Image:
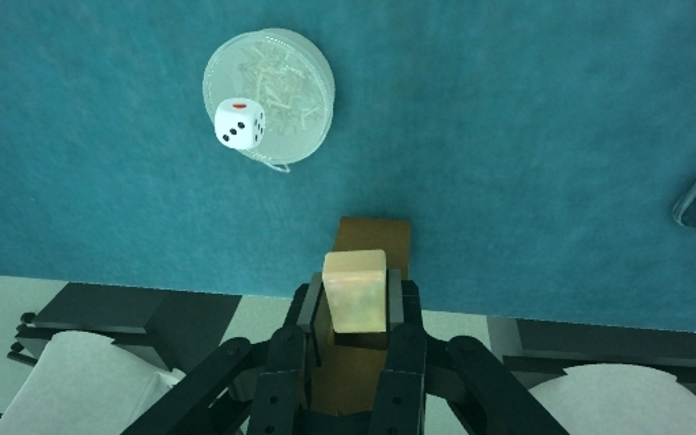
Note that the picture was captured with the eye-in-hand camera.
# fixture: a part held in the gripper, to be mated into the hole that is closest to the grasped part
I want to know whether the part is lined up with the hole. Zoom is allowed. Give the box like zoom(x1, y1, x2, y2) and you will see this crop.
zoom(300, 220, 440, 360)
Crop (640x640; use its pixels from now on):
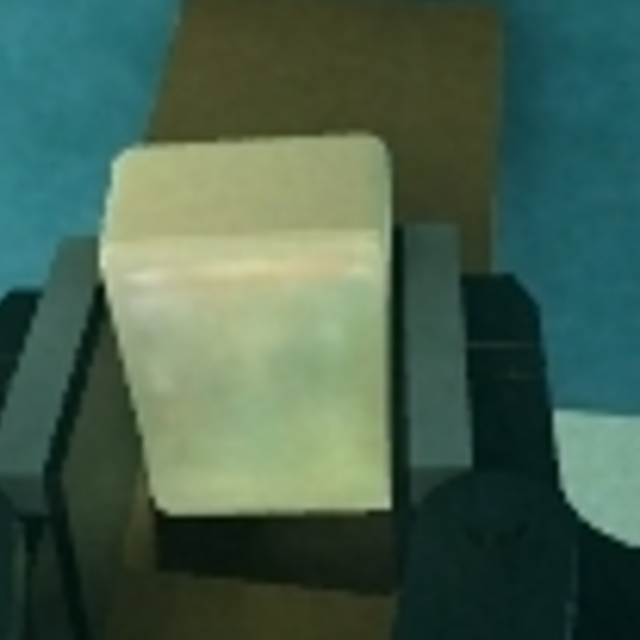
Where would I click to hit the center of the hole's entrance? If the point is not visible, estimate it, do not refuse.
(265, 514)
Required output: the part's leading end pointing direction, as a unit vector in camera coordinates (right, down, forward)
[0.12, 0.76, 0.63]
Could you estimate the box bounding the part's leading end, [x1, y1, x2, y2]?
[157, 409, 399, 520]
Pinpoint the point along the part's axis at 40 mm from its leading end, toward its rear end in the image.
(240, 208)
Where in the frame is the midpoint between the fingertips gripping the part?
(262, 346)
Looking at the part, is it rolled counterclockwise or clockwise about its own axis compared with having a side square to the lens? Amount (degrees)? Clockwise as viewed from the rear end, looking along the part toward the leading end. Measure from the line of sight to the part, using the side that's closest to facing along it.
clockwise, 10 degrees
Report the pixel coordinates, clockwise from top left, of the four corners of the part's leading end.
(169, 411), (398, 409), (399, 520), (157, 520)
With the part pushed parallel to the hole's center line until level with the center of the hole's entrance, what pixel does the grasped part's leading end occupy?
(280, 478)
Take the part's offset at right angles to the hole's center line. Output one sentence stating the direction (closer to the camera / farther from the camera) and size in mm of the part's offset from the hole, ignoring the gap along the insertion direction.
The part is 5 mm farther from the camera.
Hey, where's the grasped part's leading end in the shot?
(280, 464)
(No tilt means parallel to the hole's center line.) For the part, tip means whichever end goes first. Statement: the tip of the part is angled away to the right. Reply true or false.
true
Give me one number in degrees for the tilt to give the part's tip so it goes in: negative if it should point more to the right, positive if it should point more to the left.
+5°
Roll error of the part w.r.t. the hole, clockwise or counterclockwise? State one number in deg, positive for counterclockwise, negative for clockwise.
4
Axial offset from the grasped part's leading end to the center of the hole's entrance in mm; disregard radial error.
2 mm
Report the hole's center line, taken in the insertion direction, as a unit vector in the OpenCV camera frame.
[0.02, 0.79, 0.61]
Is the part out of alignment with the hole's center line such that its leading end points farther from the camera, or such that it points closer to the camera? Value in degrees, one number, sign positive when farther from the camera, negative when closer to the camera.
2
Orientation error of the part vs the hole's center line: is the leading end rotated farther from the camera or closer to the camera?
farther
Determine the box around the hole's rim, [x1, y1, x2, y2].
[116, 436, 407, 599]
